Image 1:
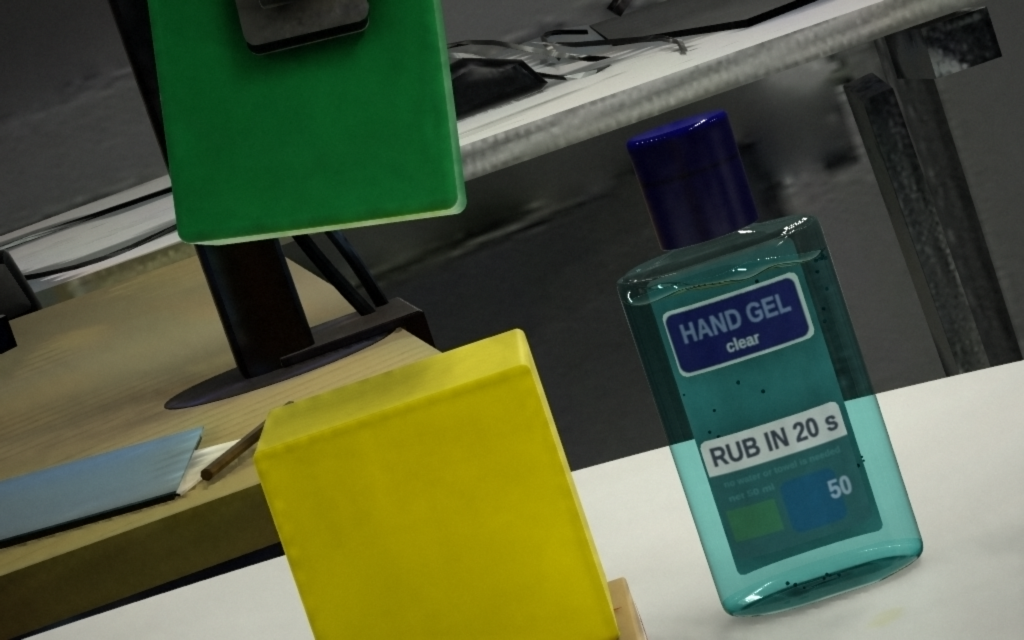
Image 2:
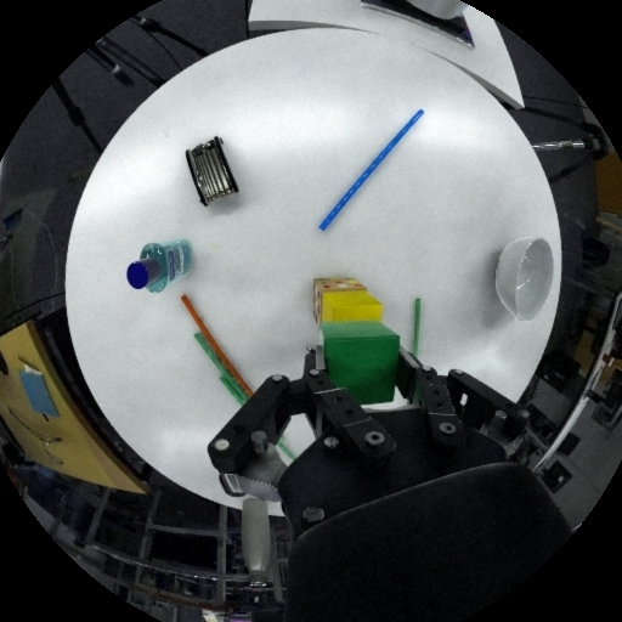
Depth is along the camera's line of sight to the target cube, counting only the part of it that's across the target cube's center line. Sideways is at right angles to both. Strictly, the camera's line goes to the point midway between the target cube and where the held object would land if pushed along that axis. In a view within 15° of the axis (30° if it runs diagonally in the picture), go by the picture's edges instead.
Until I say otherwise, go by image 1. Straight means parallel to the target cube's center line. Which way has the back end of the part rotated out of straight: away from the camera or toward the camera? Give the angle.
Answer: Away from the camera, 6°

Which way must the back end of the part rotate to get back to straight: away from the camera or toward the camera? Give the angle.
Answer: Toward the camera, 6°

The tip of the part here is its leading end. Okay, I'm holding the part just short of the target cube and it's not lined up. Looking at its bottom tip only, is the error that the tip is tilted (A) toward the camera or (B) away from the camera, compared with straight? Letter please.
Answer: A

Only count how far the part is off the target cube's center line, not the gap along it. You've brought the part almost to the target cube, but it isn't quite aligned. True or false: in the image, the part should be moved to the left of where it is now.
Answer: False

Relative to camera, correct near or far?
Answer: Near

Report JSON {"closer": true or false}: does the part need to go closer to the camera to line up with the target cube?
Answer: {"closer": true}

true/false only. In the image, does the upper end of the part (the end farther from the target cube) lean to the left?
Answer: false
